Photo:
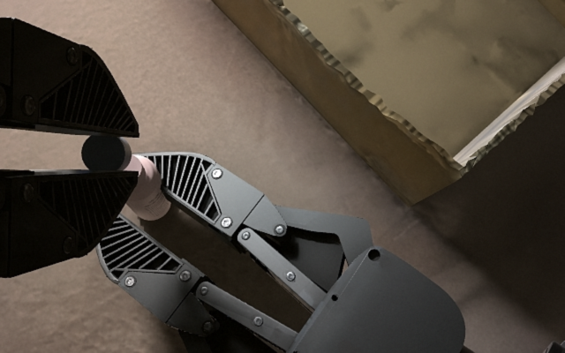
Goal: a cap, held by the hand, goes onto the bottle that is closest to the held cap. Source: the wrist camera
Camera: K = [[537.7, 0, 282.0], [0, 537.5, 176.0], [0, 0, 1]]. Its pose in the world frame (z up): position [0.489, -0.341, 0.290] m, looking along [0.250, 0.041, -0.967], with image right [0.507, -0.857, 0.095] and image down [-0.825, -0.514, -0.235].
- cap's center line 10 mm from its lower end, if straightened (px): (106, 146)
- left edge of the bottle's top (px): (112, 167)

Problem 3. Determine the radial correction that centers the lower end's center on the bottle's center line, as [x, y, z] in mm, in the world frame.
[0.2, -3.8, 0.0]
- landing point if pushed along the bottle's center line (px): (119, 163)

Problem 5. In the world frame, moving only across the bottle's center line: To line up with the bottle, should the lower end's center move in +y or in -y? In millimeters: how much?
3.8 mm -y
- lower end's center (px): (111, 154)
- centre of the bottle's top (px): (127, 168)
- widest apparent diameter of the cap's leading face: 41 px
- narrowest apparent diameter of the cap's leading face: 39 px

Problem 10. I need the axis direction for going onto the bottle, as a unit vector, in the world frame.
[0.00, 0.00, -1.00]
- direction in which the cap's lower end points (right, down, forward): [-0.09, -0.02, 1.00]

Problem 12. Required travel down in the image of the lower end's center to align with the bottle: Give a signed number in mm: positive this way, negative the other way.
1.7

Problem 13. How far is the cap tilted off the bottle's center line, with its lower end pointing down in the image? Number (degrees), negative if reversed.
-14.8

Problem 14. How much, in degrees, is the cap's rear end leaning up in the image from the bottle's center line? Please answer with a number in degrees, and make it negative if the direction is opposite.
-14.8
